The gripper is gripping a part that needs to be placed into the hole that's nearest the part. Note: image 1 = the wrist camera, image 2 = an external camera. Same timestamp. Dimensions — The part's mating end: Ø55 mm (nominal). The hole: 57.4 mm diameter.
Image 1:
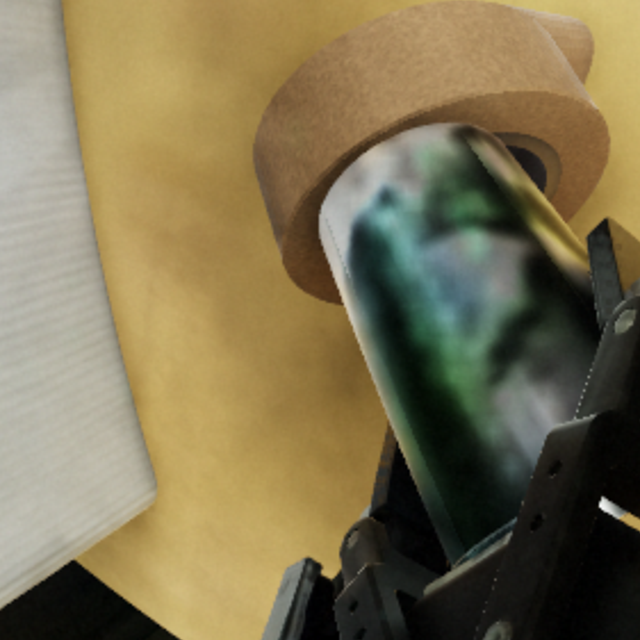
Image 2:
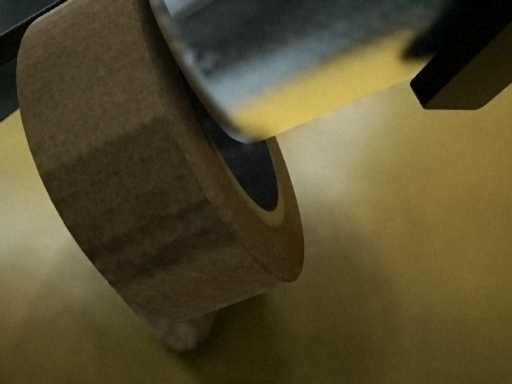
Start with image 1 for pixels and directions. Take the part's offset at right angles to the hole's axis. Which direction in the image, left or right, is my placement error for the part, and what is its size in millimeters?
Left, 8 mm

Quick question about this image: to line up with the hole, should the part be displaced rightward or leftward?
It should be displaced rightward.

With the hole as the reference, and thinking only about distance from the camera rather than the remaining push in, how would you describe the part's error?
Closer to the camera than the target

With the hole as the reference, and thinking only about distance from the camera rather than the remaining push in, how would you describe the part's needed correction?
Further from the camera

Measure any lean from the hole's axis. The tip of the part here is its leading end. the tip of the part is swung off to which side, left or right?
left

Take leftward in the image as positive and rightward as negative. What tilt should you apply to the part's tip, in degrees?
-4°
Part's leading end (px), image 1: (409, 187)
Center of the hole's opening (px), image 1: (453, 213)
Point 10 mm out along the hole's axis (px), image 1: (467, 242)
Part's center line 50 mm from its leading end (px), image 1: (501, 352)
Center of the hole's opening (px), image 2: (235, 120)
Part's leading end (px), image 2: (195, 58)
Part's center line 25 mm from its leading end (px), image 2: (284, 9)
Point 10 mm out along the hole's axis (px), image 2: (266, 105)
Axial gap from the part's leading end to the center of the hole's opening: 2 mm
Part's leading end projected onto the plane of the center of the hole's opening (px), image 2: (189, 62)
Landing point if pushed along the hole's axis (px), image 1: (407, 182)

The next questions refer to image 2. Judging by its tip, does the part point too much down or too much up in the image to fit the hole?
down

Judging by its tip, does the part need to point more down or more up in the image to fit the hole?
up
